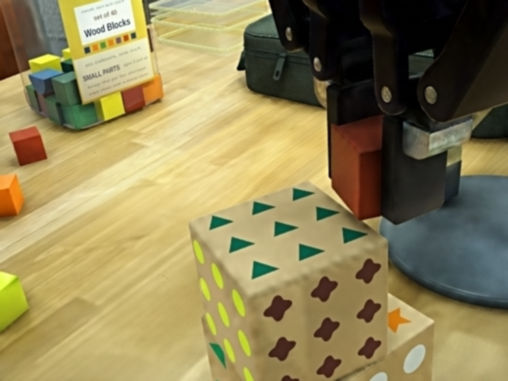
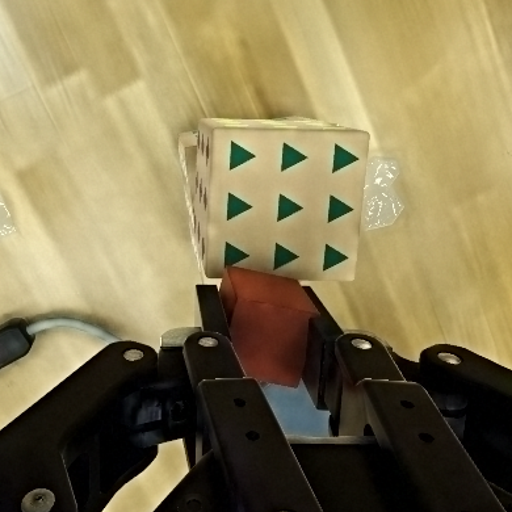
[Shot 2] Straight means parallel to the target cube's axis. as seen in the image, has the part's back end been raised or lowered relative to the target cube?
it's been lowered.
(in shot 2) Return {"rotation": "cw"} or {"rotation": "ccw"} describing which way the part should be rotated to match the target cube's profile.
{"rotation": "ccw"}
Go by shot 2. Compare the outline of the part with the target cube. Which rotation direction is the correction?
Counterclockwise
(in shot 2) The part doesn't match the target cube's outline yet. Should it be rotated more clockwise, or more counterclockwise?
It should be rotated more counterclockwise.
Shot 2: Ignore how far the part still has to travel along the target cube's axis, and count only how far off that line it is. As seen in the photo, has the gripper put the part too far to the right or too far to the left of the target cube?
It has put it too far to the left.
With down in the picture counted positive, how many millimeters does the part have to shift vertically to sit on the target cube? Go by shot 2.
-32.3 mm
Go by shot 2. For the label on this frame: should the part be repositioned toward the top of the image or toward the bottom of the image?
Top
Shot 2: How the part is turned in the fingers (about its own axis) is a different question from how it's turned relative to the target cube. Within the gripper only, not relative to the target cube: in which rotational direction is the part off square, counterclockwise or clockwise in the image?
Clockwise
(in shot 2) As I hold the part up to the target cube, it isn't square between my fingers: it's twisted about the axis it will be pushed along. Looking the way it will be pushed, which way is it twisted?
Clockwise
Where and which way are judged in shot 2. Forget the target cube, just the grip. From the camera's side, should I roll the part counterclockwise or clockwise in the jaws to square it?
counterclockwise
